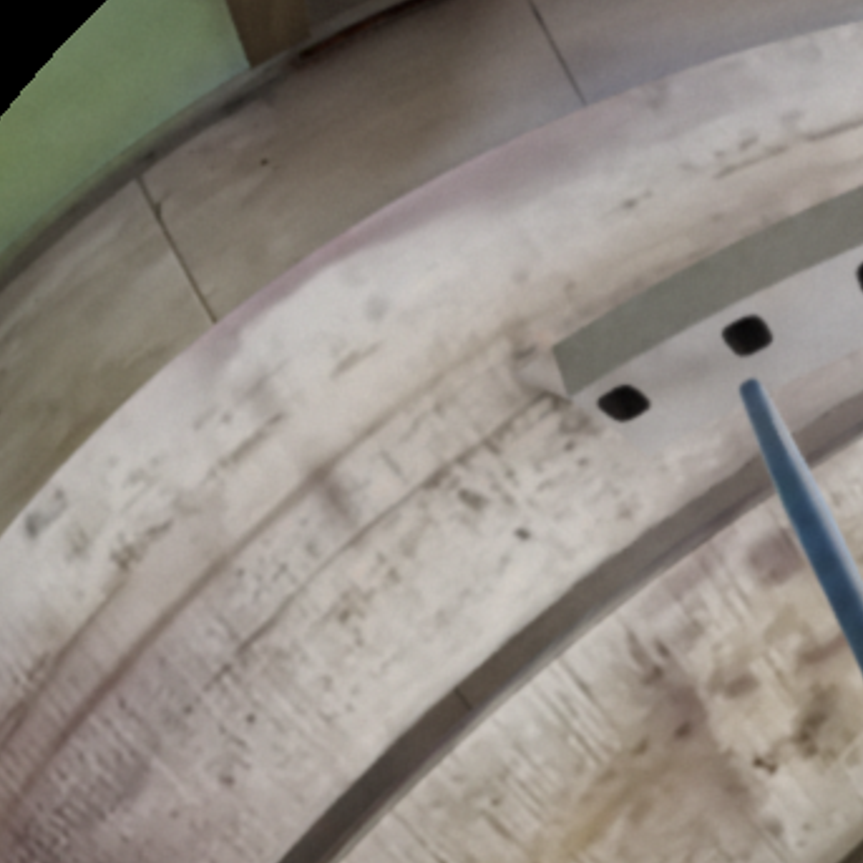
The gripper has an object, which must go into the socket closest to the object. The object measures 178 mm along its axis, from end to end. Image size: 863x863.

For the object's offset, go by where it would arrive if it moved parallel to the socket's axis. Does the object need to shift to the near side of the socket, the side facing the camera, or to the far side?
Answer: near
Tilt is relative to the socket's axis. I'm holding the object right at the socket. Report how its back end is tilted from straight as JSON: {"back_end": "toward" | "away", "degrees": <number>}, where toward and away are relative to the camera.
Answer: {"back_end": "toward", "degrees": 11.8}
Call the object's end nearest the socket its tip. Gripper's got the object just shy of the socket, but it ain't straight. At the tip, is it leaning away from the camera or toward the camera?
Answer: Away
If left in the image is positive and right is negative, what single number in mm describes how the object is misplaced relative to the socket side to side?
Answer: +4.3 mm
